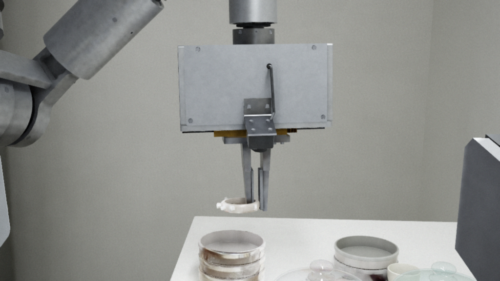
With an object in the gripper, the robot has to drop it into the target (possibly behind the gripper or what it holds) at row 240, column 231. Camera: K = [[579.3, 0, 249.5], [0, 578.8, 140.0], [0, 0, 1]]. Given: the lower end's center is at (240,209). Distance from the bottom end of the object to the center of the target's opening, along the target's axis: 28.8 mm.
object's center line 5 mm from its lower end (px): (240,204)
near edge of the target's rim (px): (231,252)
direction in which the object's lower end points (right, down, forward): [0.02, 0.99, 0.10]
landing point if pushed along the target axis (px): (239,236)

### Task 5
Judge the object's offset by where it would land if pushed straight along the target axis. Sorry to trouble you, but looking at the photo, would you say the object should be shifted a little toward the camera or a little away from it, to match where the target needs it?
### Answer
toward

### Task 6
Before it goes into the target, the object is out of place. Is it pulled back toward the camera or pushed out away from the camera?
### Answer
Pushed out

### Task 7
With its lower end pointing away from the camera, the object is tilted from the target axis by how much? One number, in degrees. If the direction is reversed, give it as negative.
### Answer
-4

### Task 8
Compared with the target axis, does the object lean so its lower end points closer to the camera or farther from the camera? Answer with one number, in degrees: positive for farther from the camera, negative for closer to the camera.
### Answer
-4

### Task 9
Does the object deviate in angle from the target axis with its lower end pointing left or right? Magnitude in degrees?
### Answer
right, 2°
